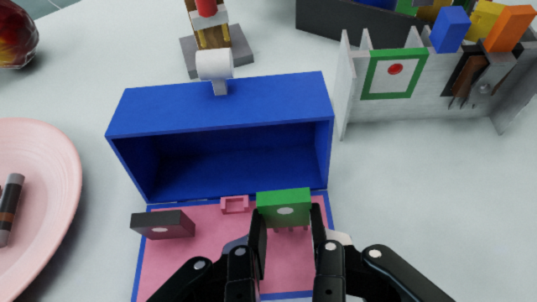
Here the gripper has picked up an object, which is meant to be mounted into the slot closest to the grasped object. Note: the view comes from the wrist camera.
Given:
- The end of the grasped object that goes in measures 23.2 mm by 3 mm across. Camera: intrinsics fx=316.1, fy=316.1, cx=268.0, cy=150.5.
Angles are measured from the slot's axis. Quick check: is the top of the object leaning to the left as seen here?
Yes.
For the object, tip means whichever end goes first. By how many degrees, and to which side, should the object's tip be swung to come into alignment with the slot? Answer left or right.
5 degrees, left
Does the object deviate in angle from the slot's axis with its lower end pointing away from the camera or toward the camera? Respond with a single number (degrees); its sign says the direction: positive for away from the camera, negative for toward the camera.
0
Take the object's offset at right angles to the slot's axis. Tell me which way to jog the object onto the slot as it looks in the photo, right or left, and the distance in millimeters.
Right, 3.2 millimeters
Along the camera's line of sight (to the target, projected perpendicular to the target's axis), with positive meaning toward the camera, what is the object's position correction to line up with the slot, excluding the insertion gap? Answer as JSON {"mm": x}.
{"mm": -5.7}
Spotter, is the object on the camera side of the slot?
Yes
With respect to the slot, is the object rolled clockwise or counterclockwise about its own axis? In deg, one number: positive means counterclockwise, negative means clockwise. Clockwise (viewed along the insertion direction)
-2
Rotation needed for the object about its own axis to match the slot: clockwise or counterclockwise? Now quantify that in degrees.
counterclockwise, 2 degrees
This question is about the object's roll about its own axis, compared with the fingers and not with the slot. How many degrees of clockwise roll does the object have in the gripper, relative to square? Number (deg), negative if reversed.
-1
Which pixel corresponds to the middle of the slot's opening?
[296, 224]
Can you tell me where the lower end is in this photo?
[291, 231]
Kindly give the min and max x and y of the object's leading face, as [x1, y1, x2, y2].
[275, 228, 307, 233]
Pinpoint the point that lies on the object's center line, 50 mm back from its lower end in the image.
[283, 199]
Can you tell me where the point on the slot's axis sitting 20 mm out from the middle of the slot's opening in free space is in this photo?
[296, 212]
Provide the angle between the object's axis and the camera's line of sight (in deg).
20 degrees
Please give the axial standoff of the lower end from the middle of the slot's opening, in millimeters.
1.4 mm
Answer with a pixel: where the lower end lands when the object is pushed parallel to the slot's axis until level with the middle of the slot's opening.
[291, 231]
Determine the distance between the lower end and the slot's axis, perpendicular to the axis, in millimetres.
6.5 mm
